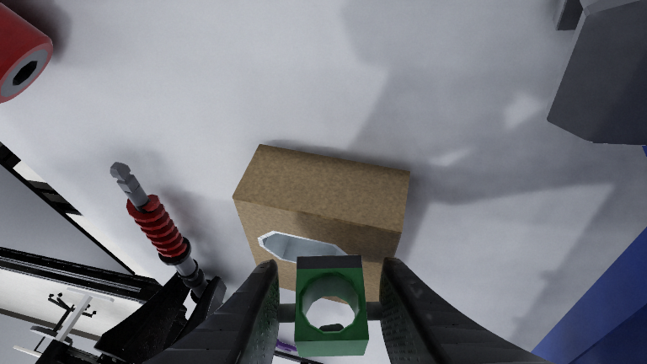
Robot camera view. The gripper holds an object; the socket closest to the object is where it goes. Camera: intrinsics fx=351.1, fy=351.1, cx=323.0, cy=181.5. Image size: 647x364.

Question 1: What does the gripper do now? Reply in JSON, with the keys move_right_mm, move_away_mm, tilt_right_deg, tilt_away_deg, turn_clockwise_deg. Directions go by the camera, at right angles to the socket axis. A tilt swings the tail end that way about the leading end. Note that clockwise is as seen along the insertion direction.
{"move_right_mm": -10.5, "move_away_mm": 14.8, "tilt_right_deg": -15, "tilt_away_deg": 2, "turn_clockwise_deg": 0}
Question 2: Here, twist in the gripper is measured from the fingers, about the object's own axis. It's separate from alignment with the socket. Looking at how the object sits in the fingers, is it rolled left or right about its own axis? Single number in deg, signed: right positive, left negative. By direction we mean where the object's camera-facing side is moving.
-1
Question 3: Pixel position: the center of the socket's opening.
[305, 252]
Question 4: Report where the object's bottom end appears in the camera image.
[329, 267]
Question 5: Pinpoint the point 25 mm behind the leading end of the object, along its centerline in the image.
[331, 341]
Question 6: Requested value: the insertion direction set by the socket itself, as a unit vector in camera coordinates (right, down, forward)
[0.25, -0.75, 0.61]
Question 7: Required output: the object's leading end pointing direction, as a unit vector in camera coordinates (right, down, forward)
[-0.02, -0.78, 0.62]
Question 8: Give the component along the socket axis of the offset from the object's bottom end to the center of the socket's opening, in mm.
10 mm
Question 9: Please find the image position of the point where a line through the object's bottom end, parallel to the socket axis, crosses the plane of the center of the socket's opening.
[335, 243]
